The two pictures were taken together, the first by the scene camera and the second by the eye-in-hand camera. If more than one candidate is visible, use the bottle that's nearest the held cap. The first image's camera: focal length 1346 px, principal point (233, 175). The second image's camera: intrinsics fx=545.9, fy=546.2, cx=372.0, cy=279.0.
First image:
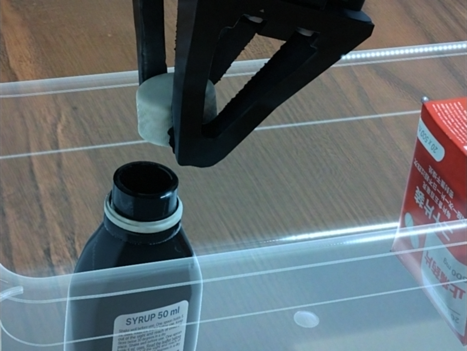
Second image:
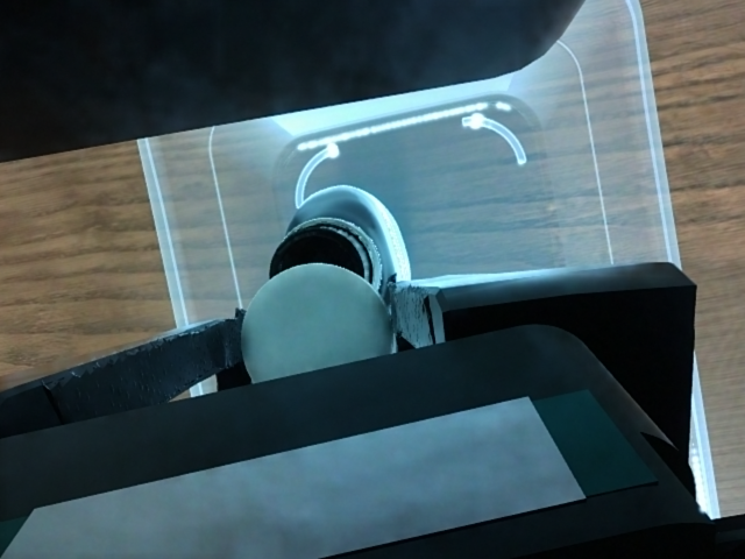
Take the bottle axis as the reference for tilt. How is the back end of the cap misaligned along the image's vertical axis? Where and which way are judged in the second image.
Tilted up
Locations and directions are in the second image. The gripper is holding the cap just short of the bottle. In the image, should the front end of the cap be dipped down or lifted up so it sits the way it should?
up
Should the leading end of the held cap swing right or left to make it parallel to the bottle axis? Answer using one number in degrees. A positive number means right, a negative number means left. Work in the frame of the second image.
5
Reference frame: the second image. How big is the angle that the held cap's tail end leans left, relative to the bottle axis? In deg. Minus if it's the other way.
-5
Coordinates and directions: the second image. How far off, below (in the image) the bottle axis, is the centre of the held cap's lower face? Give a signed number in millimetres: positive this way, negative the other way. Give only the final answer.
11.2
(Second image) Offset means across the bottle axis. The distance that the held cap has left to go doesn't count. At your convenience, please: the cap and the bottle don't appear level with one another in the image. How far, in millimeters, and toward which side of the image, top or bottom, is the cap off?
Toward the bottom, 11.2 mm
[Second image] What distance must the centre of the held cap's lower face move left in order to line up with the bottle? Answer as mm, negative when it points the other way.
6.0
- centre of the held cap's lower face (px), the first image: (178, 127)
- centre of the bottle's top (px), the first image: (146, 178)
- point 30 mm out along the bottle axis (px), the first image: (152, 109)
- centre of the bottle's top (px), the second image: (315, 276)
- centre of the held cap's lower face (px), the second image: (324, 335)
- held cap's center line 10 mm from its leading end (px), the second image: (319, 337)
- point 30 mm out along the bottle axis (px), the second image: (282, 289)
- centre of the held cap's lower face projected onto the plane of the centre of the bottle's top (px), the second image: (340, 321)
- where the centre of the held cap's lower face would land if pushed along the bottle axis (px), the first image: (173, 168)
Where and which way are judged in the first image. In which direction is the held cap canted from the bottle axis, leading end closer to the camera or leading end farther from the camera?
closer
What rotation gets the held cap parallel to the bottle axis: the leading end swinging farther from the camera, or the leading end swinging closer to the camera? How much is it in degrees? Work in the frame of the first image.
4° farther
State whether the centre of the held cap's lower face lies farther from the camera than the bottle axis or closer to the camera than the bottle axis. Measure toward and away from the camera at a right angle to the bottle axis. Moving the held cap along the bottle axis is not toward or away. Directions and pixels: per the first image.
farther
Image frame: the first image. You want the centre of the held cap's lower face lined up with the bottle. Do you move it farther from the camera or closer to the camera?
closer
